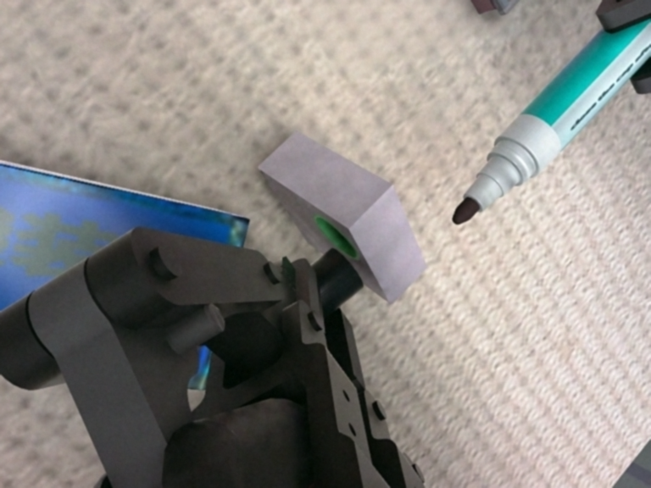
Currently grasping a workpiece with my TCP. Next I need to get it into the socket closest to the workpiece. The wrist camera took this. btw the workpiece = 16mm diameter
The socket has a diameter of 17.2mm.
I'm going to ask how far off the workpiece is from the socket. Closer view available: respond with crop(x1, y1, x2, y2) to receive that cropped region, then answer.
crop(290, 170, 430, 310)
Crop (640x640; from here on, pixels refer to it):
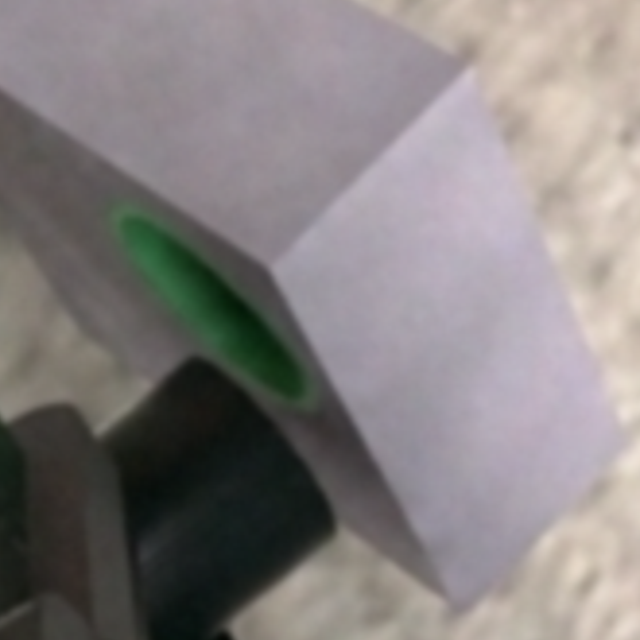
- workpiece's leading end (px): [266, 444]
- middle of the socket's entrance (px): [211, 308]
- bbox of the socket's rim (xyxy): [120, 215, 304, 399]
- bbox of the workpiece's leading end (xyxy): [191, 351, 342, 536]
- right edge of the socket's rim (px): [302, 397]
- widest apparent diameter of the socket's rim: 254 px
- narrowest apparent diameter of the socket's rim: 54 px
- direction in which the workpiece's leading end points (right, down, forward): [0.77, -0.61, 0.18]
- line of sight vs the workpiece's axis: 79.6°
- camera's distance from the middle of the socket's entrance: 18.7 cm
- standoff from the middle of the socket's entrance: 4 mm
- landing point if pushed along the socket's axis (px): [303, 406]
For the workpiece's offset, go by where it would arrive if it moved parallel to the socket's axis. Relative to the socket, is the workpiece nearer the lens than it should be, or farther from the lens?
Farther
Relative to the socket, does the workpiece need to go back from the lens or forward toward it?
Forward toward the lens, 2 mm.
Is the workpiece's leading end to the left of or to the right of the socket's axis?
right
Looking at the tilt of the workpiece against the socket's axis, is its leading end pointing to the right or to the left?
right
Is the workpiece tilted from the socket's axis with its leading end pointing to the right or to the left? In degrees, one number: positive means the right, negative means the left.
6.8
